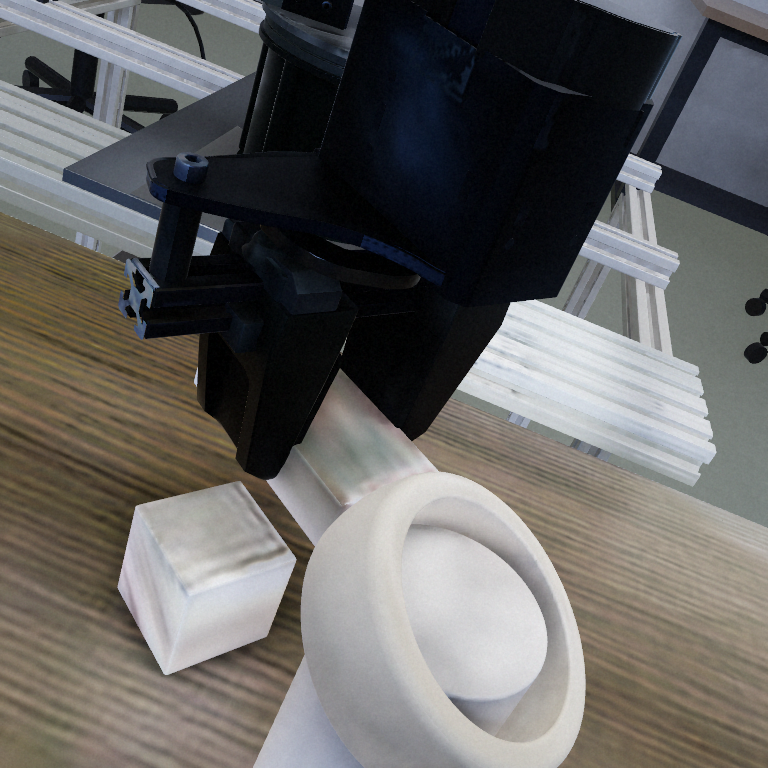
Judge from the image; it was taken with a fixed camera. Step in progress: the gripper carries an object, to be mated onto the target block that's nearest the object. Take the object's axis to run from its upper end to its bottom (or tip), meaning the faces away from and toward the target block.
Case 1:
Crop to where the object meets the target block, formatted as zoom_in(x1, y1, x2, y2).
zoom_in(100, 260, 550, 710)
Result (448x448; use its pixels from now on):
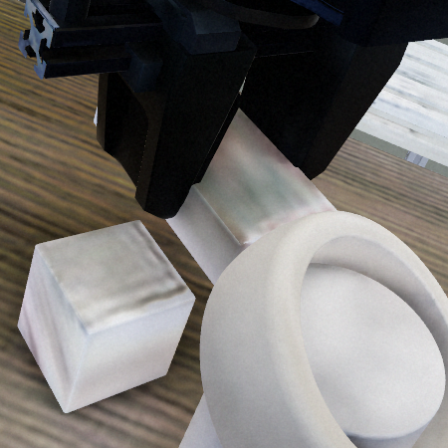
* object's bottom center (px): (202, 190)
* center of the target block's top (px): (116, 270)
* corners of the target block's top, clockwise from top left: (32, 241), (140, 216), (199, 298), (88, 333)
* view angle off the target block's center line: 45°
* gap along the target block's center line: 18 mm
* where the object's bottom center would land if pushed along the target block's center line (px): (183, 244)

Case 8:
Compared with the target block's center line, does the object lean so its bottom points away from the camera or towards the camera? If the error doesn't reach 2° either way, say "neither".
neither

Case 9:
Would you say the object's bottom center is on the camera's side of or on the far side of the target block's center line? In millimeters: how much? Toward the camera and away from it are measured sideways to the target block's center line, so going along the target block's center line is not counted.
far side, 15 mm

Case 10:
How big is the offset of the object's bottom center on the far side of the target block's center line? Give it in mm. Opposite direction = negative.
15

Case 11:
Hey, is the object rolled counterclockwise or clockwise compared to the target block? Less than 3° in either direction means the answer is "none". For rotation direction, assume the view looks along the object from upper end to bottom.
none

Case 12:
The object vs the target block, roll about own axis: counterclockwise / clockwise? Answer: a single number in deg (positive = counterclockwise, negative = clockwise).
0
